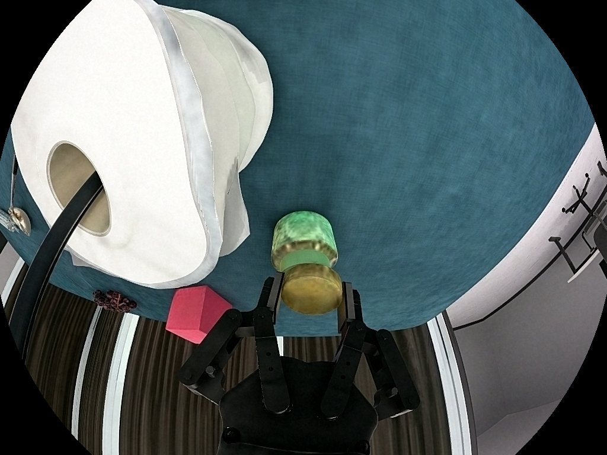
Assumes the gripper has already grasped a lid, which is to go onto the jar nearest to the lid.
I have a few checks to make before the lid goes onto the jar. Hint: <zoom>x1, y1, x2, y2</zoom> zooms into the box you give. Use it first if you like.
<zoom>230, 220, 360, 350</zoom>
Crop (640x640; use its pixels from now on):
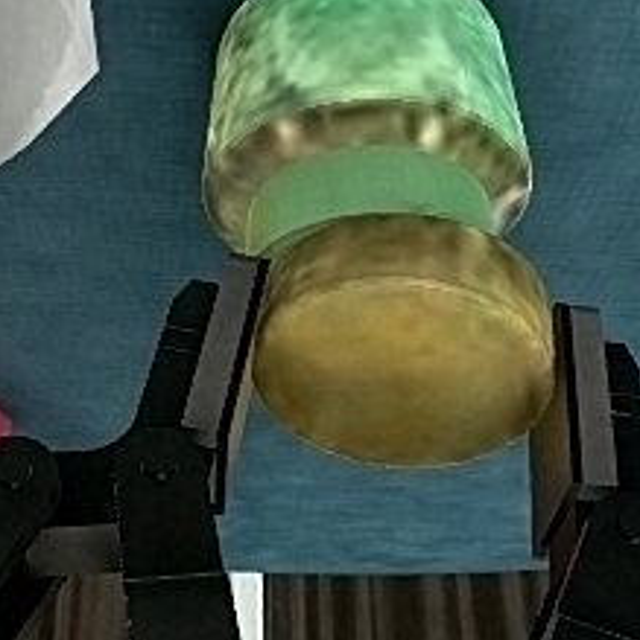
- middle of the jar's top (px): (372, 285)
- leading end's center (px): (406, 317)
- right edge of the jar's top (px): (499, 275)
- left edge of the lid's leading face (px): (265, 312)
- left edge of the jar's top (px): (246, 292)
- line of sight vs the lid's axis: 48 deg
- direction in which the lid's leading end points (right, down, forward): [0.10, -0.54, 0.83]
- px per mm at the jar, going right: 6.0
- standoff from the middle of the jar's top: 6 mm
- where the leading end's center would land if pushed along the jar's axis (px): (404, 285)
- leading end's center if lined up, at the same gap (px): (374, 317)
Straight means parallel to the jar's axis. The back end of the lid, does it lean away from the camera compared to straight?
No
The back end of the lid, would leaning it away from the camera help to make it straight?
Yes
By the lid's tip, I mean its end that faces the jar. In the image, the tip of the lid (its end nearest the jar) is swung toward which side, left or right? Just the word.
right
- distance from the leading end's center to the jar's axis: 5 mm
